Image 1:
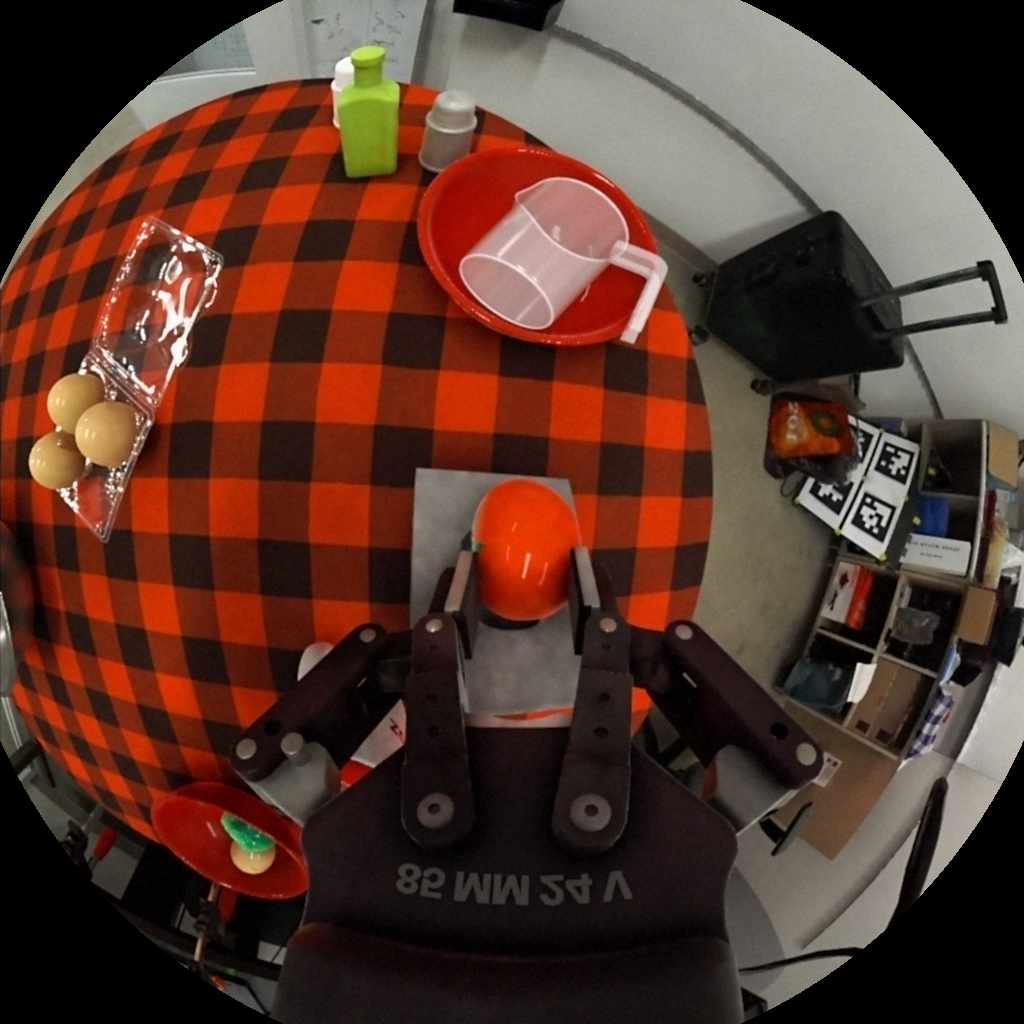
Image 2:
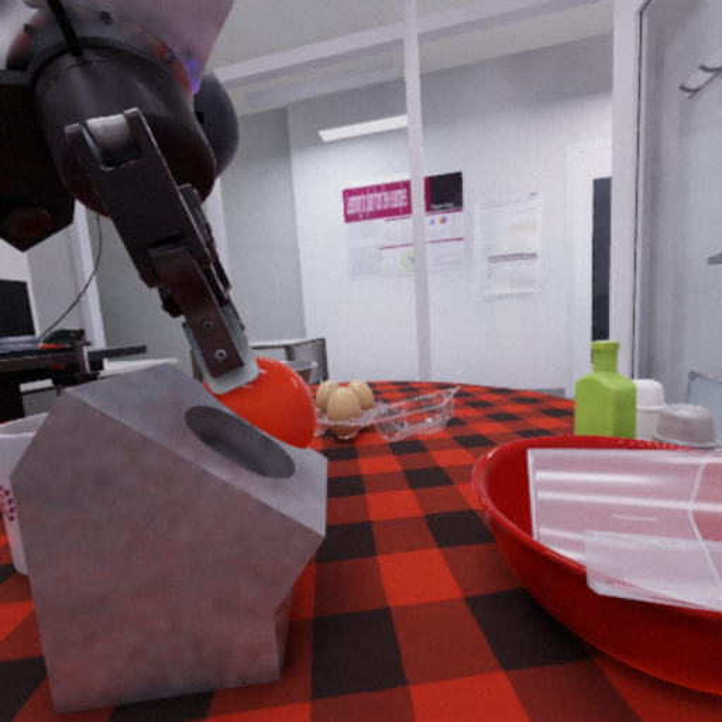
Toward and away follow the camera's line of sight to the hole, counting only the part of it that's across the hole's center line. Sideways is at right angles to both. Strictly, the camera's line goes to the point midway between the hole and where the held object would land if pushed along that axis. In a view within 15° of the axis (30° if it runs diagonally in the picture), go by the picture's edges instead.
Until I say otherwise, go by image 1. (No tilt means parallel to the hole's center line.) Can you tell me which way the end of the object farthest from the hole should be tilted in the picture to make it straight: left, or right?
Right
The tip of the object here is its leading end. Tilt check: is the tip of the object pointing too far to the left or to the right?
right
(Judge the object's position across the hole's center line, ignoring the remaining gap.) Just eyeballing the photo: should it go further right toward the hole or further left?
It should go further left.
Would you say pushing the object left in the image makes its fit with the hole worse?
No
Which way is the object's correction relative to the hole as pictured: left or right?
Left
